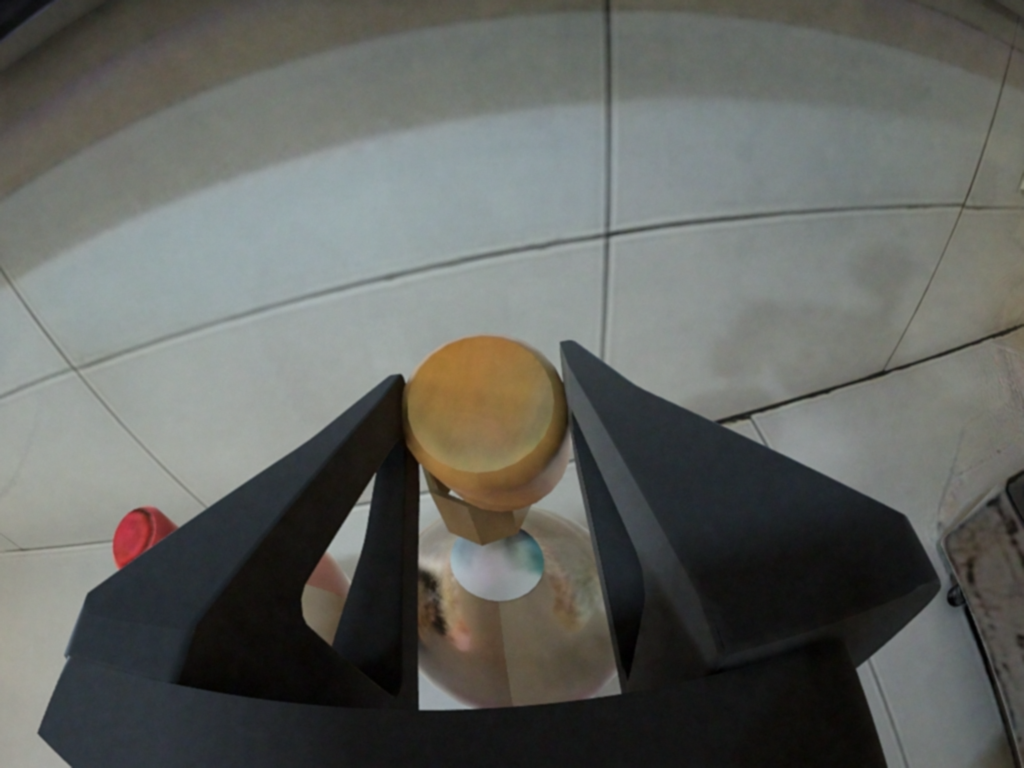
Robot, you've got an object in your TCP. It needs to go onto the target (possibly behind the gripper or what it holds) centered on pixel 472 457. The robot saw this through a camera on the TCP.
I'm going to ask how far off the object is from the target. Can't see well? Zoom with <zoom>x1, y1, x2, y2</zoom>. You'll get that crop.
<zoom>330, 240, 650, 560</zoom>
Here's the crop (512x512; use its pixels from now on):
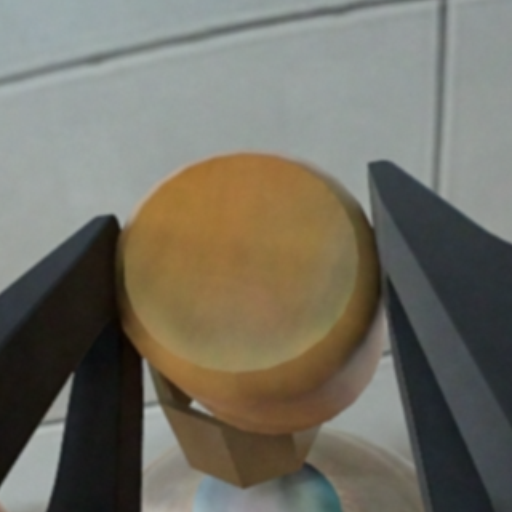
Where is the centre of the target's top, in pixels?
[227, 348]
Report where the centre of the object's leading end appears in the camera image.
[274, 326]
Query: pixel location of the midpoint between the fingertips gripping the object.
[246, 229]
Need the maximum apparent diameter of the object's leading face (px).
218
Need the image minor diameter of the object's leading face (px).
206
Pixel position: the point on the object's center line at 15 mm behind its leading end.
[263, 294]
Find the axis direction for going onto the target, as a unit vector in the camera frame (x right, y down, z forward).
[0.09, 0.65, 0.75]
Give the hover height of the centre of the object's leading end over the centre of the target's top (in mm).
7.6
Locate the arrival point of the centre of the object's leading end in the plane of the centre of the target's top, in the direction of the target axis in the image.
[279, 353]
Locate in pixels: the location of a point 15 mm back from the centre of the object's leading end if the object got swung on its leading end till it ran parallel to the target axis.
[262, 266]
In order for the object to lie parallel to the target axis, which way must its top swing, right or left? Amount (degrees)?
3 degrees right
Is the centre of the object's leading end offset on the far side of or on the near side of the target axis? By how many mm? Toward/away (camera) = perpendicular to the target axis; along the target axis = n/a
3.3 mm to the near side
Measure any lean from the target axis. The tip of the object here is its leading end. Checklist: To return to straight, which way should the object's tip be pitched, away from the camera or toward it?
The tip should be pitched 16° toward the camera.
